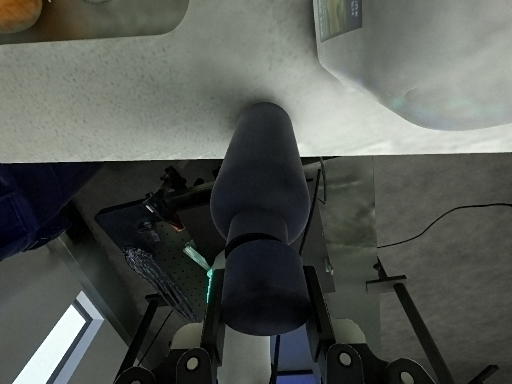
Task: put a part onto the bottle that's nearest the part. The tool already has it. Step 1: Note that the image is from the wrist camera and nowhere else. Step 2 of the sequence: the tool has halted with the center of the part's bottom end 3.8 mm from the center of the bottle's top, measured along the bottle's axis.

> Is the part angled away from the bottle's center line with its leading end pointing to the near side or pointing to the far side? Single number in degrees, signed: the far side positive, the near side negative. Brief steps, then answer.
If it were straight, the part would be seen about 51° from end-on
It's seen about 51° from end-on
Its back end leans 51 - 51 = 0°
Final answer: 0
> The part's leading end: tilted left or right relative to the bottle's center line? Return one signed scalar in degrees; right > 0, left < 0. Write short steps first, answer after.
Leading end at [263, 265]
20 mm back along its center line: [265, 299]
If it were straight, that would be at [262, 299]
The difference has a component of 2.4 px right
At about 2.08 px/mm, that's 2.4 / 2.08 = 1.2 mm
Its back end leans asin(1.2 / 20) = 3° that way, so its leading end points left
Final answer: -3
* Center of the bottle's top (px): [256, 256]
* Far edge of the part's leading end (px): [262, 288]
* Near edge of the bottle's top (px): [257, 232]
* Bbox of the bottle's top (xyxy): [224, 232, 289, 276]
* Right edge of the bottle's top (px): [289, 258]
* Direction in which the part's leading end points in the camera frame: [-0.01, -0.56, 0.83]
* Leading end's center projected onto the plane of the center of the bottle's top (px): [263, 260]
